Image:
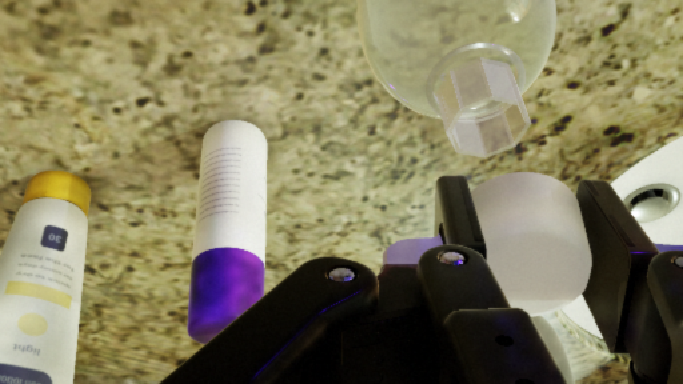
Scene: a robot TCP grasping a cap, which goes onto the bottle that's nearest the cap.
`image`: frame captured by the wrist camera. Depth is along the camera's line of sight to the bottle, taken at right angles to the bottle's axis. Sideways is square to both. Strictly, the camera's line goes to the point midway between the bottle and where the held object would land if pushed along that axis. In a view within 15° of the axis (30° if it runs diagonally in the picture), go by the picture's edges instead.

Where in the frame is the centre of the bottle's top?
[488, 128]

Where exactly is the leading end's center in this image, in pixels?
[517, 218]

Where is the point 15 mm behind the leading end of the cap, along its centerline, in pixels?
[525, 264]

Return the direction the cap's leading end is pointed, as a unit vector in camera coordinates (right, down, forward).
[0.06, -0.64, 0.77]

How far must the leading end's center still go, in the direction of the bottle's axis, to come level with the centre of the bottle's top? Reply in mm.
33.8 mm

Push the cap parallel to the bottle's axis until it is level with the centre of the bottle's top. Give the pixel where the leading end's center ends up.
[486, 119]

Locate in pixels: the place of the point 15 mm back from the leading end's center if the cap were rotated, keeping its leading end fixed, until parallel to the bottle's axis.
[534, 271]

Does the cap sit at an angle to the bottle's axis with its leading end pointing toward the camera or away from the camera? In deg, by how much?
Away, 11°

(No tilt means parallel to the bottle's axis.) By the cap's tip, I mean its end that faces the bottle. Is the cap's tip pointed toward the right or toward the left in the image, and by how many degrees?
Toward the right, 5°

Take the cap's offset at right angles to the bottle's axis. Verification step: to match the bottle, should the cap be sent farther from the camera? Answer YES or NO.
YES

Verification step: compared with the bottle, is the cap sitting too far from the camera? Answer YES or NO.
NO

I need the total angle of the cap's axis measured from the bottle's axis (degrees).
12°
